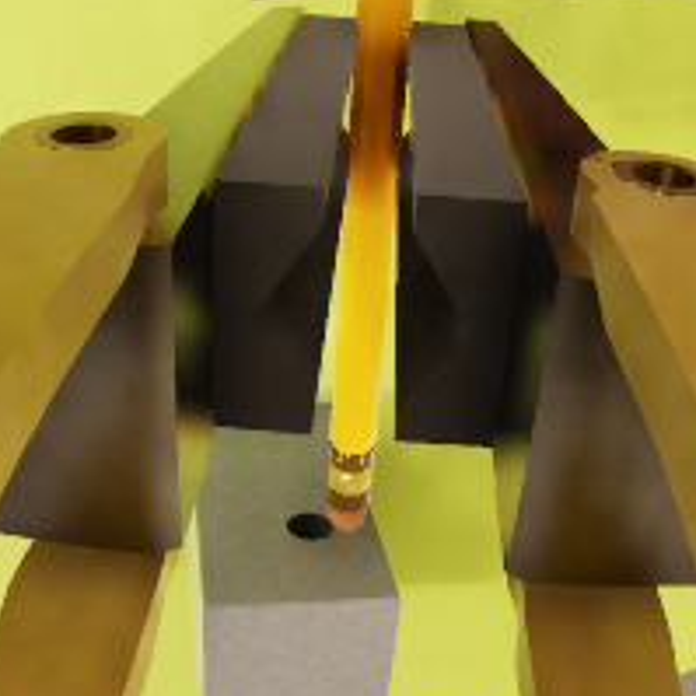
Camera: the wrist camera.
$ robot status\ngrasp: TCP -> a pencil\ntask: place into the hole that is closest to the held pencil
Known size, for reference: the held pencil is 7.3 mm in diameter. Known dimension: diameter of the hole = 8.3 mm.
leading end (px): (346, 522)
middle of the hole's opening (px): (309, 526)
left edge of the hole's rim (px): (286, 524)
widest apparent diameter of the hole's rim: 48 px
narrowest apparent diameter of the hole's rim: 28 px
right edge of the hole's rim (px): (333, 528)
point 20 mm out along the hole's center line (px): (316, 429)
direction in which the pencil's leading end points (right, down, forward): [-0.06, 0.90, 0.44]
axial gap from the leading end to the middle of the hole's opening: 3.0 mm
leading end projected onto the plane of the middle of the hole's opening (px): (345, 536)
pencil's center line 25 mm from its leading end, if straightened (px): (358, 395)

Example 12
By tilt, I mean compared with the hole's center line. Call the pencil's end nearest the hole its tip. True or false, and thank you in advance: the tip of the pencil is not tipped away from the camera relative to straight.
False

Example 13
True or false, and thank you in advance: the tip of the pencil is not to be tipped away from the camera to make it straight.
True

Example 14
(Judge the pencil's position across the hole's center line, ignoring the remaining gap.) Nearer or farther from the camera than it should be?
nearer

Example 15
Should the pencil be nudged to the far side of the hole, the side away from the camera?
Yes

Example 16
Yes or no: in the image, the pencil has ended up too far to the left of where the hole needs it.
No

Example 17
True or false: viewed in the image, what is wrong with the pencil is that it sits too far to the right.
True

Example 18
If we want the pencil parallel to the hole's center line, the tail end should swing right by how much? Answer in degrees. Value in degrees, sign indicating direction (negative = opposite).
1

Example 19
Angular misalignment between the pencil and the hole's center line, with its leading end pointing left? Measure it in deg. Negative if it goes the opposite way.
-1
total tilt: 7 degrees
